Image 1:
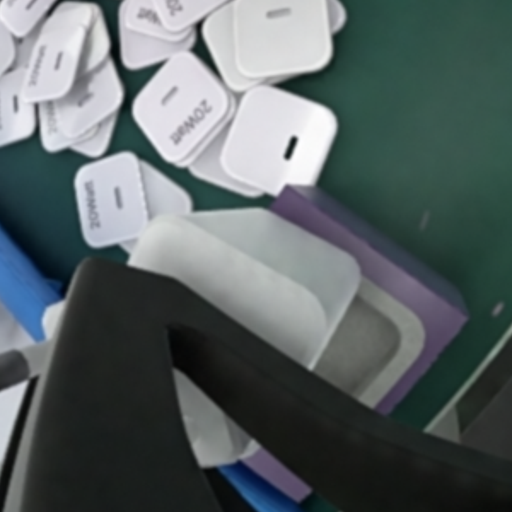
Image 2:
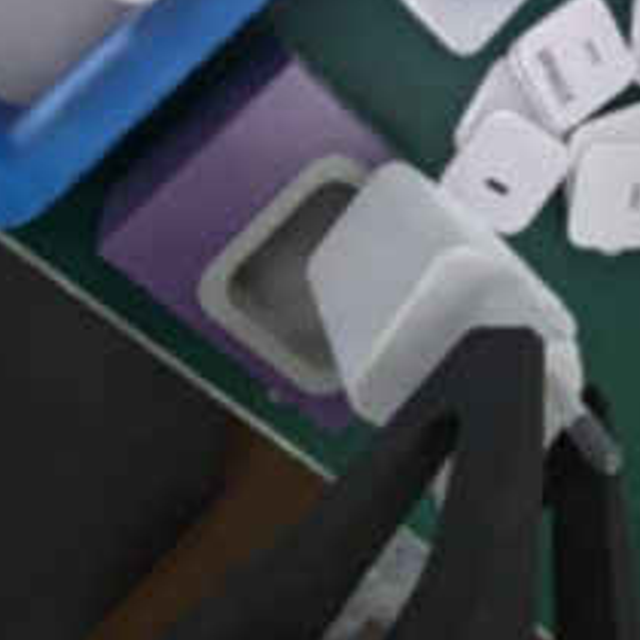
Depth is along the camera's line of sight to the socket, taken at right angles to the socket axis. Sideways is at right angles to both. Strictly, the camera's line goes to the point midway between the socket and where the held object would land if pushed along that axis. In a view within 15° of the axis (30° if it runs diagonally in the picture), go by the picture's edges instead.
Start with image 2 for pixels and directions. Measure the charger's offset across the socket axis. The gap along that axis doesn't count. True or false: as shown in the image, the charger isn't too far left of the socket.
True
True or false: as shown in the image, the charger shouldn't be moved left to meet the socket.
False
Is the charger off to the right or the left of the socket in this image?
The right
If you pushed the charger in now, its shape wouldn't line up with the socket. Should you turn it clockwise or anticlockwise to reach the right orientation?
Turn it clockwise.
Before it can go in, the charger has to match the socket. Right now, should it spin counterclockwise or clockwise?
clockwise
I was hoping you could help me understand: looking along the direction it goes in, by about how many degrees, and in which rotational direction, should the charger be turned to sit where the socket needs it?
8.4° clockwise
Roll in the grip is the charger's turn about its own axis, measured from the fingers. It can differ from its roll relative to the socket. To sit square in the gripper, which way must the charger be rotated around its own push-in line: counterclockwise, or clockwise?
It must be rotated clockwise, by 7.3 degrees.
